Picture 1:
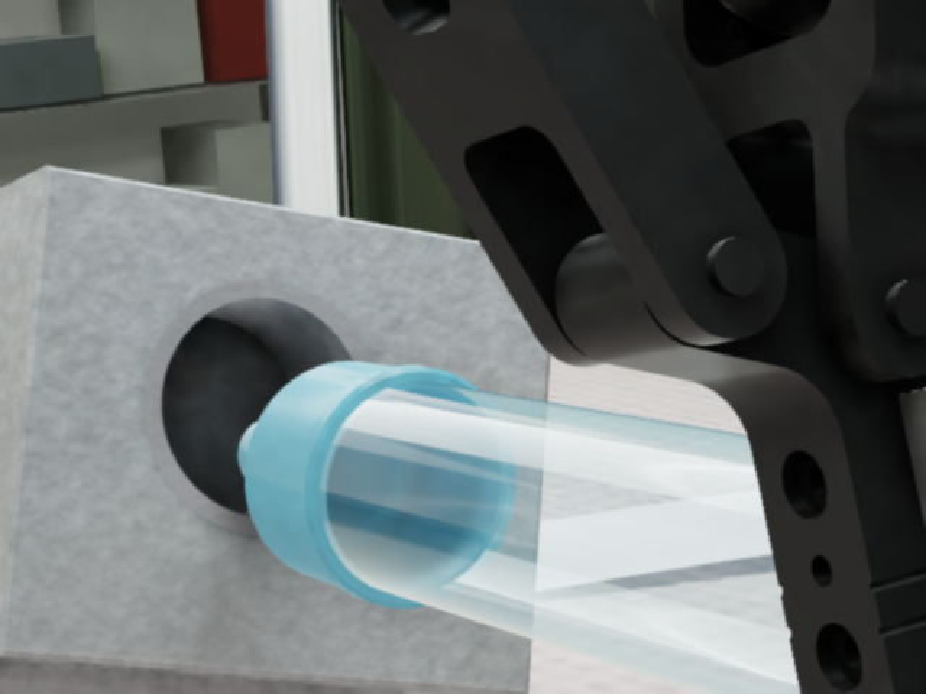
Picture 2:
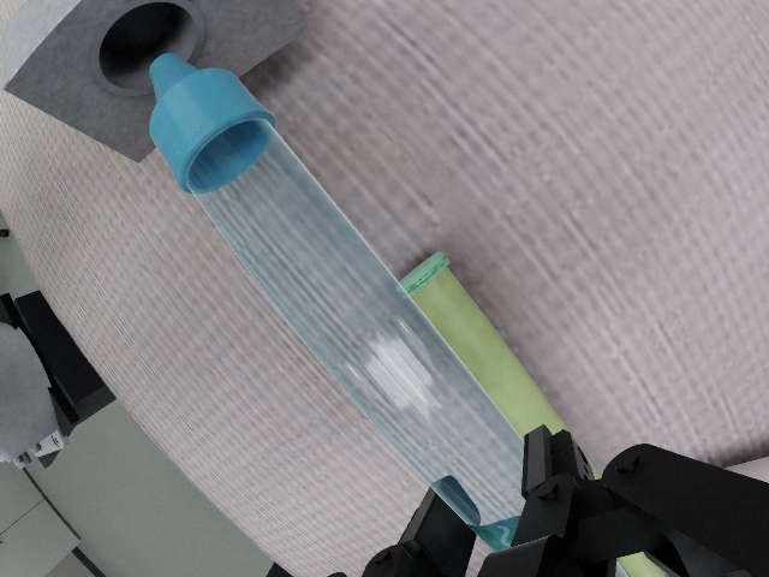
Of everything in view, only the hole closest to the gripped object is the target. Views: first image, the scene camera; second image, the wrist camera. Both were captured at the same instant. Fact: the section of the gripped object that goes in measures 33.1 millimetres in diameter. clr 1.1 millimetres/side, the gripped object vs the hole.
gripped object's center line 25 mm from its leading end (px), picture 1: (341, 470)
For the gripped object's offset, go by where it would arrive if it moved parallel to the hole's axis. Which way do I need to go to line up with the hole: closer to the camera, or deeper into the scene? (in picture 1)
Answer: Deeper into the scene.
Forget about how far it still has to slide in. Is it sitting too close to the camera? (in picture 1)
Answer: Yes
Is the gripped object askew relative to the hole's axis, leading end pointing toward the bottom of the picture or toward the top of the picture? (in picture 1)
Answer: up
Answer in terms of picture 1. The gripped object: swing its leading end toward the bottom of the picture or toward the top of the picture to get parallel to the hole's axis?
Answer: down
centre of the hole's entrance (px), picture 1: (264, 406)
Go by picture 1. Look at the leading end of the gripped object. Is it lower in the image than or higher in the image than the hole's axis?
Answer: lower
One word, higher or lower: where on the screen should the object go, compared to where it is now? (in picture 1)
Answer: higher
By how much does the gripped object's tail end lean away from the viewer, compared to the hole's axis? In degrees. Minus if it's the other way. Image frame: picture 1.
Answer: +1
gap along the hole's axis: 3.5 mm
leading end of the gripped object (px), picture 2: (162, 64)
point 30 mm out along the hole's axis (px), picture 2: (173, 96)
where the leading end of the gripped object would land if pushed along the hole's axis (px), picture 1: (259, 454)
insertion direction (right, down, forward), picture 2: [-0.57, -0.81, 0.14]
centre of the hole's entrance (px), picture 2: (148, 47)
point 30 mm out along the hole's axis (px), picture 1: (345, 391)
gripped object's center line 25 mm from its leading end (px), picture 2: (194, 107)
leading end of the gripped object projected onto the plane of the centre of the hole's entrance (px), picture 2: (160, 59)
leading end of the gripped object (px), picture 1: (268, 452)
